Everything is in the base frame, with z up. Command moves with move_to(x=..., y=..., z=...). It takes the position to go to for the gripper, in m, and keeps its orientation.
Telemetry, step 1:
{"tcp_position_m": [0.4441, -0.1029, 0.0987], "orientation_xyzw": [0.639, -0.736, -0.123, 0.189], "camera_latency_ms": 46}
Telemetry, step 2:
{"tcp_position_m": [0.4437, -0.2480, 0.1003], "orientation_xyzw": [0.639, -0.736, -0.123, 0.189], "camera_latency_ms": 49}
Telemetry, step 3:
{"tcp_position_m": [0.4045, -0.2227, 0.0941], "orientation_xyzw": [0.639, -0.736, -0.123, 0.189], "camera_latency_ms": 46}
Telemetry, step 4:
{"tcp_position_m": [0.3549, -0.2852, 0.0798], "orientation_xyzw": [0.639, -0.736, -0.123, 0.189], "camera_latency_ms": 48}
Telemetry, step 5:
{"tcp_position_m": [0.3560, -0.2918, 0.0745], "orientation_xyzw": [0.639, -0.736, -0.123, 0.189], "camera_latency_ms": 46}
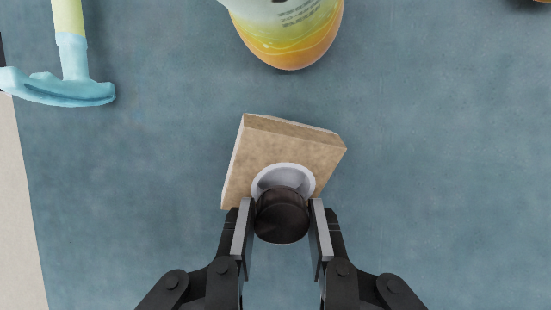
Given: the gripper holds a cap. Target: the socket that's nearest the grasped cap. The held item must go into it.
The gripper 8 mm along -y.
move_to(x=0.3560, y=-0.2998, z=0.0745)
